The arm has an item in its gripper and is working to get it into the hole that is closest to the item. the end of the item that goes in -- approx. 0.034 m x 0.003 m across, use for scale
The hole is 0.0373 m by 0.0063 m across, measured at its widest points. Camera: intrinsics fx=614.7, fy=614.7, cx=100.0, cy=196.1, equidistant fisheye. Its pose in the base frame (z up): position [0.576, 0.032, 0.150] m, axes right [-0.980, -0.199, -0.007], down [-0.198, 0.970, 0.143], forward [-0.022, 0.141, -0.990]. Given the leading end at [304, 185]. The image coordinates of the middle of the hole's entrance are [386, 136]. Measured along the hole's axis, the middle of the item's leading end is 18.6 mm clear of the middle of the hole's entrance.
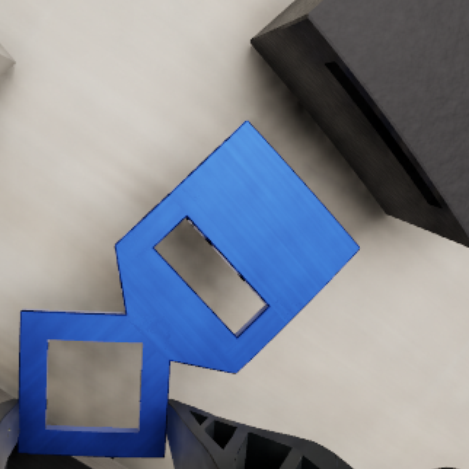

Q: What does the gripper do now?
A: Swing the item's rear end 3° up in the image and 8° away from the camera, pivoting on its leading end. Turn it 8° clockwise, as seen from its rear end. Move the item 4.3 mm down in the image and 1.6 mm toward the camera. Then guide it straight in.

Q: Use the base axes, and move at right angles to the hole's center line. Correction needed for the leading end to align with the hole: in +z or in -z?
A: +z

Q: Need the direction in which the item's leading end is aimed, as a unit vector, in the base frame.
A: [-0.58, -0.80, -0.15]

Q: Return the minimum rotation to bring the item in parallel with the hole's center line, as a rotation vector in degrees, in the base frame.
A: [-7, 5, 0]

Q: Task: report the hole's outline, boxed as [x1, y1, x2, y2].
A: [323, 61, 443, 209]

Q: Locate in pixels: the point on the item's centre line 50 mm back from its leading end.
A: [115, 365]

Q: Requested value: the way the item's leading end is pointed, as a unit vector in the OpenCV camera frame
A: [0.73, -0.68, 0.04]

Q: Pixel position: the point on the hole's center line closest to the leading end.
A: [319, 200]

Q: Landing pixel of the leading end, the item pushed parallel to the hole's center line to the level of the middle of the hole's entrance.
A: [370, 122]
